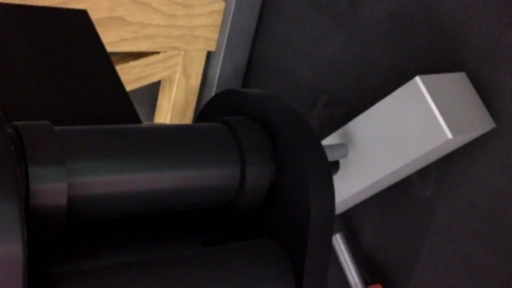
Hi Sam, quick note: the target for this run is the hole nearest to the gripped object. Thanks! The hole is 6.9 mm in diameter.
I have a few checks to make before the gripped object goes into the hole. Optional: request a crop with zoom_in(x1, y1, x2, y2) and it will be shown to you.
zoom_in(290, 80, 410, 200)
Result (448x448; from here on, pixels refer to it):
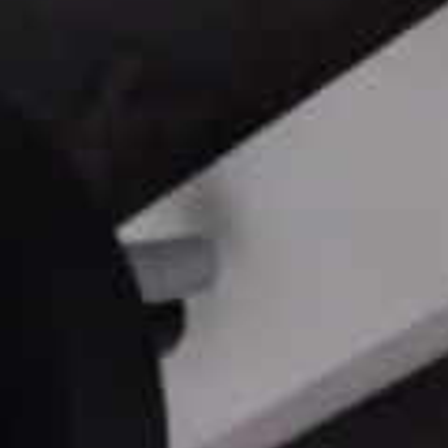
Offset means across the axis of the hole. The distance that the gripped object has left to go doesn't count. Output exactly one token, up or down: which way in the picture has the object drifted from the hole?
up
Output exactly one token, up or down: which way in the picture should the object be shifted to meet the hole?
down
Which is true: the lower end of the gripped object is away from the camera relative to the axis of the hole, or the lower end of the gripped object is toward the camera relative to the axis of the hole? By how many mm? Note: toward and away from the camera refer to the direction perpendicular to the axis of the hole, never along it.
7.6 mm toward
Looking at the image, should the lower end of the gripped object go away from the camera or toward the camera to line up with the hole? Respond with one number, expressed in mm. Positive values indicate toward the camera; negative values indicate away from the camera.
-7.6
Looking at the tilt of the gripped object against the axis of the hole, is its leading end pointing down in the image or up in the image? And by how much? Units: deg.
3° down
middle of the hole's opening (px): [148, 314]
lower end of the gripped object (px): [204, 263]
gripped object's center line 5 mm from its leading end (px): [159, 269]
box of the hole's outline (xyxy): [112, 270, 185, 358]
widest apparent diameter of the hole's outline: 90 px
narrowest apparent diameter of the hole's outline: 72 px
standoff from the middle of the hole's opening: 2.0 mm
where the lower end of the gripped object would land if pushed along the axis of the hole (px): [219, 259]
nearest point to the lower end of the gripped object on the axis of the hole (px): [133, 318]
